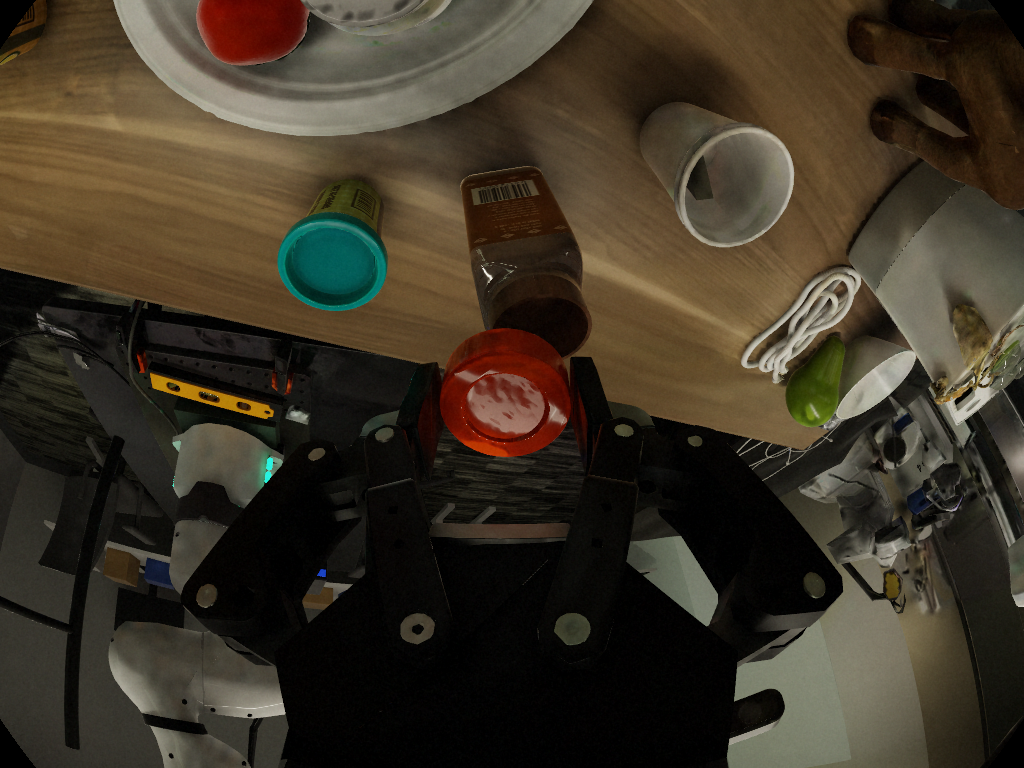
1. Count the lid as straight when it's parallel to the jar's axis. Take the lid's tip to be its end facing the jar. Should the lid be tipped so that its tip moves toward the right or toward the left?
Its tip should move toward the left.
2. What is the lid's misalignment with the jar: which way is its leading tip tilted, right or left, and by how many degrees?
Right, 5 degrees
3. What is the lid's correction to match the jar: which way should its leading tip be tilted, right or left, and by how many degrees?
Left, 5 degrees
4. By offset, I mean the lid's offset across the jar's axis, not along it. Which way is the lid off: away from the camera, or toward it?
away
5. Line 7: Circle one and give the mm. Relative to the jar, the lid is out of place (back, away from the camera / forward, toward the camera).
Back, away from the camera, 7.3 mm
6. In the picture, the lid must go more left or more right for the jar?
More right
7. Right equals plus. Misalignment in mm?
-16.7 mm
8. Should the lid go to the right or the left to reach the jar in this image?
The right
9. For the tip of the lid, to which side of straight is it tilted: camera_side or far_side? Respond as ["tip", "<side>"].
["tip", "far_side"]
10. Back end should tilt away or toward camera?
away
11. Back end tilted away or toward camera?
toward
